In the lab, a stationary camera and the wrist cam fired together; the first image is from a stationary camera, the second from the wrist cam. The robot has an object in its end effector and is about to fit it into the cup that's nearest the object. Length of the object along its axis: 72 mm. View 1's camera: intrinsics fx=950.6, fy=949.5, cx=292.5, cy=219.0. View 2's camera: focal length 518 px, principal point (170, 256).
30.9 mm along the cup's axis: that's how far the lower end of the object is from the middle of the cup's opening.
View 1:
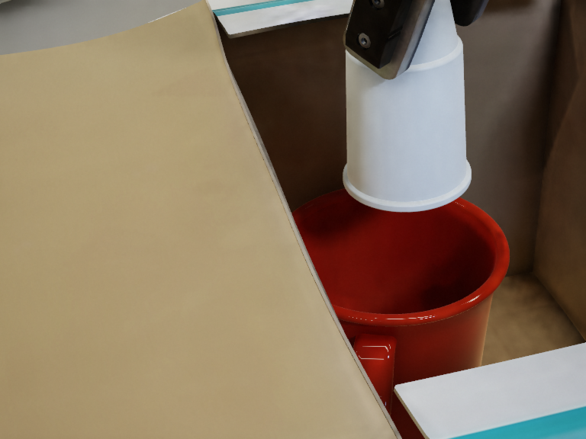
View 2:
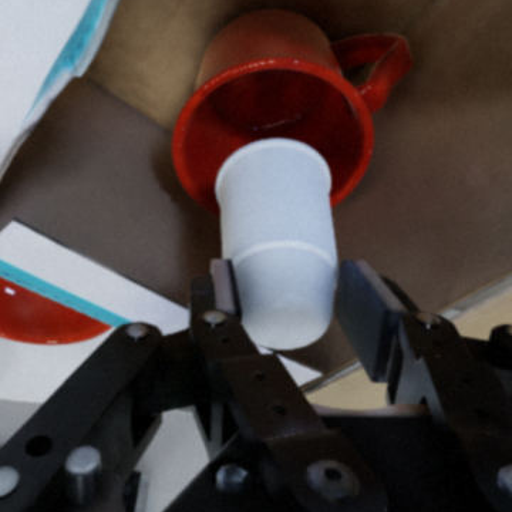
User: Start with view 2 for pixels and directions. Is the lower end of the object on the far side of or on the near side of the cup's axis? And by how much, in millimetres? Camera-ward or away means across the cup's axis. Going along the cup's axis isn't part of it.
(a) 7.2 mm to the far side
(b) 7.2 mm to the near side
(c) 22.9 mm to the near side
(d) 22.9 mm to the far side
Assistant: b
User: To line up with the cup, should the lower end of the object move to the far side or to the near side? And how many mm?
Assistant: far side, 7.2 mm
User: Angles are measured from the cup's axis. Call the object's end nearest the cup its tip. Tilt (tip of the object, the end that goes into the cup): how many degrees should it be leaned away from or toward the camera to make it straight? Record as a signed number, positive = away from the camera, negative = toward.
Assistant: 2°
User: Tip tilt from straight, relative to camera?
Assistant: 2° toward the camera.
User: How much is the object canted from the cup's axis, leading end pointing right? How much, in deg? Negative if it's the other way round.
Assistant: -1
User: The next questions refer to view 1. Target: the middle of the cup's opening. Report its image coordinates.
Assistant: (388, 244)
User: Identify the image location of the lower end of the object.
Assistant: (406, 179)
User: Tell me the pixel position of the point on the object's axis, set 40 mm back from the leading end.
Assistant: (404, 78)
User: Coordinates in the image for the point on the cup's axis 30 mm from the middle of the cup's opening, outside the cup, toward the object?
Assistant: (389, 176)
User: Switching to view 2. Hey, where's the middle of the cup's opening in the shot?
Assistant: (269, 155)
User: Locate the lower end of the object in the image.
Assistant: (271, 184)
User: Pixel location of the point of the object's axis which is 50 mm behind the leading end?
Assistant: (279, 277)
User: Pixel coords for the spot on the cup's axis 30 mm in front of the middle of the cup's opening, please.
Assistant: (271, 196)
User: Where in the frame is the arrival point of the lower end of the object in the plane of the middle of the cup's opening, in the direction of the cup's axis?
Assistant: (269, 141)
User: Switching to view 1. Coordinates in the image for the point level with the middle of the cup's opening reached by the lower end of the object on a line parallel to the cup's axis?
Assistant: (405, 249)
